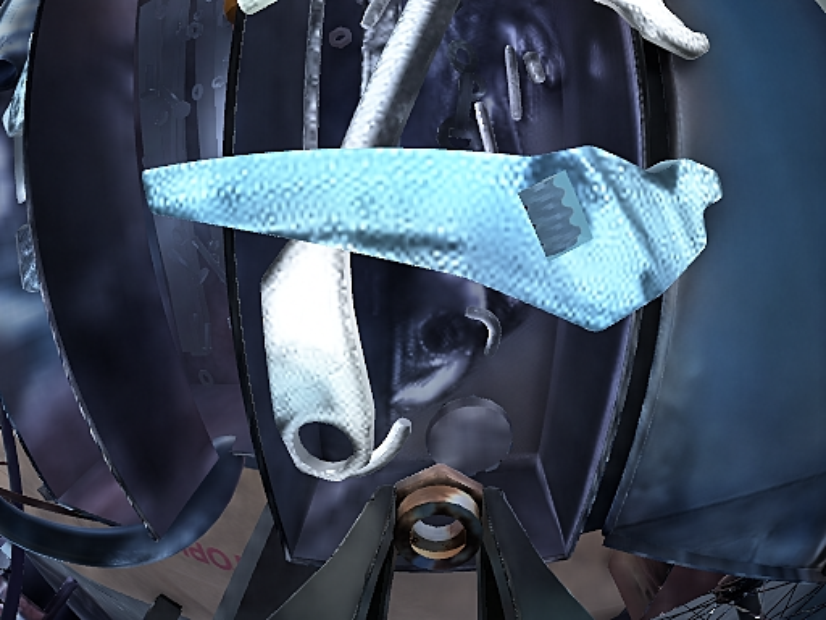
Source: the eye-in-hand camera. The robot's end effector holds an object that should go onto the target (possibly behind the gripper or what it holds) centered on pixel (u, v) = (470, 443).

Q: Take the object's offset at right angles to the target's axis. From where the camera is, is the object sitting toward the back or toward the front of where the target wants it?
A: front

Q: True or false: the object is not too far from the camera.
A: True

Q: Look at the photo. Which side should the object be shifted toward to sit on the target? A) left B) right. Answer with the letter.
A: B

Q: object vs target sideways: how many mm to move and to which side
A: 11.9 mm, right

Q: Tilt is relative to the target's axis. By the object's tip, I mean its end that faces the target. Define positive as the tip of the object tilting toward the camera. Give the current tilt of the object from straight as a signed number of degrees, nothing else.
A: -15

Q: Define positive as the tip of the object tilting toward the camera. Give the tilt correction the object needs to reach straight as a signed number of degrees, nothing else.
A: 15

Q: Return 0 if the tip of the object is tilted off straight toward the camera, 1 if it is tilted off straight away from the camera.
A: 1
